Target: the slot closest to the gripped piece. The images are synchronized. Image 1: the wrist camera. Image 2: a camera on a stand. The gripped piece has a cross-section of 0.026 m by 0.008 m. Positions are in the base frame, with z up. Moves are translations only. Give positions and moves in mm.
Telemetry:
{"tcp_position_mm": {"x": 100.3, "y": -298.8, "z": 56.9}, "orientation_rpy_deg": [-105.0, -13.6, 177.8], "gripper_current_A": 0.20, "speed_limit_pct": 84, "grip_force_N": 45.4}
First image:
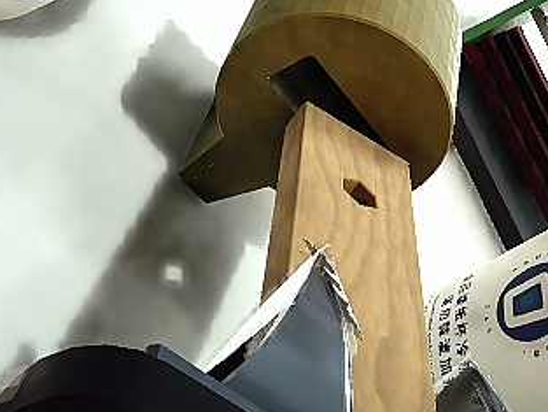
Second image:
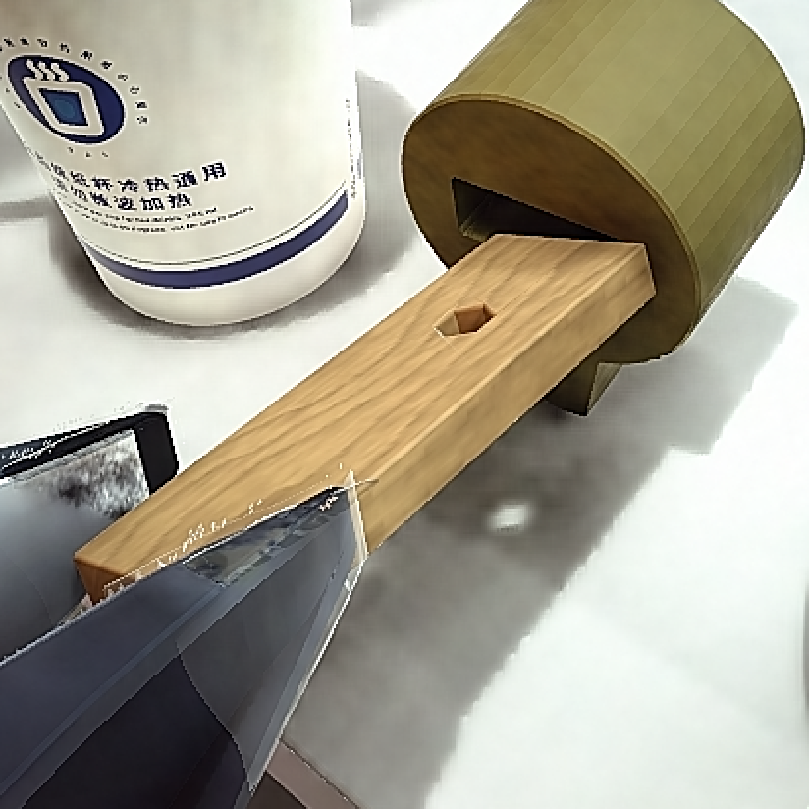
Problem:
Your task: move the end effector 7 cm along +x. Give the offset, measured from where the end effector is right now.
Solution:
{"x": 70.0, "y": 0.0, "z": 0.0}
